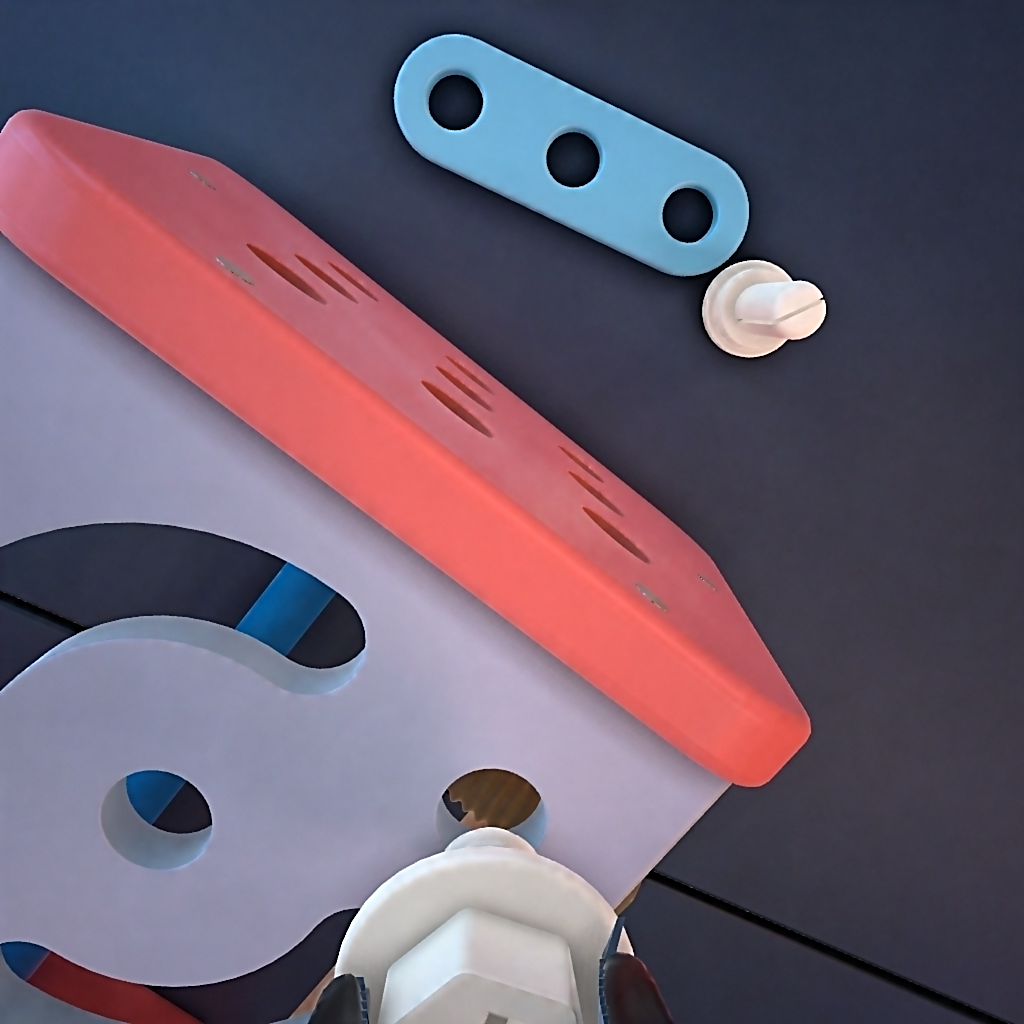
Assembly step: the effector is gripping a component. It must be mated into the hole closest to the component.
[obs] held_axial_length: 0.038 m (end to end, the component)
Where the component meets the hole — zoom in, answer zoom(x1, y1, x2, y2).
zoom(320, 634, 710, 1024)
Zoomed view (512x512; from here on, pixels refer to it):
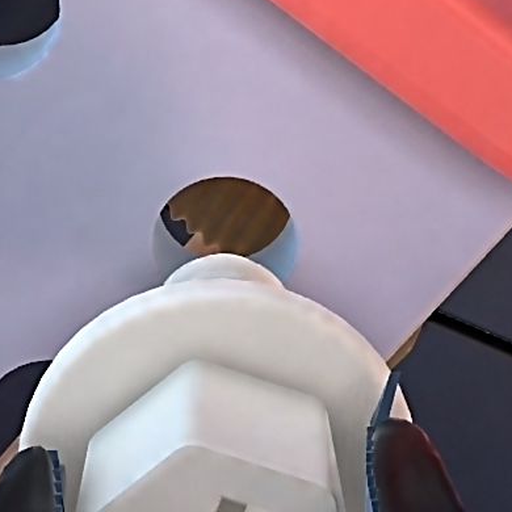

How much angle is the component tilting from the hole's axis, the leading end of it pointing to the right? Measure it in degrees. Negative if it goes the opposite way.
0

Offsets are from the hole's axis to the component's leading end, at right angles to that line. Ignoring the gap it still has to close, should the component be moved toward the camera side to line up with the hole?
Yes

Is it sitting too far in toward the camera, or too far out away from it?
Too far out away from it

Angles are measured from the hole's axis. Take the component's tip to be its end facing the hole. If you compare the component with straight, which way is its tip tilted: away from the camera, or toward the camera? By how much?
Away from the camera, 4 degrees

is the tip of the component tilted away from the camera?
yes

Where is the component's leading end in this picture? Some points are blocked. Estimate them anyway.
(219, 306)

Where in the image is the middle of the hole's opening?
(224, 243)

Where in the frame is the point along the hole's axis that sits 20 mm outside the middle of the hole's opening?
(221, 361)

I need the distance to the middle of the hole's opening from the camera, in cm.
13.8 cm

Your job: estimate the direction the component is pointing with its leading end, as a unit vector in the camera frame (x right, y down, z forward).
[-0.01, -0.15, 0.99]

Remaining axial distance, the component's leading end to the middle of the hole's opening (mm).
5 mm

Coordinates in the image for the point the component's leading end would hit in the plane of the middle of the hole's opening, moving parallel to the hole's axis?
(220, 276)

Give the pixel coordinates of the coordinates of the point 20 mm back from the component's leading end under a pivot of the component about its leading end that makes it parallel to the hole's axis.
(215, 441)
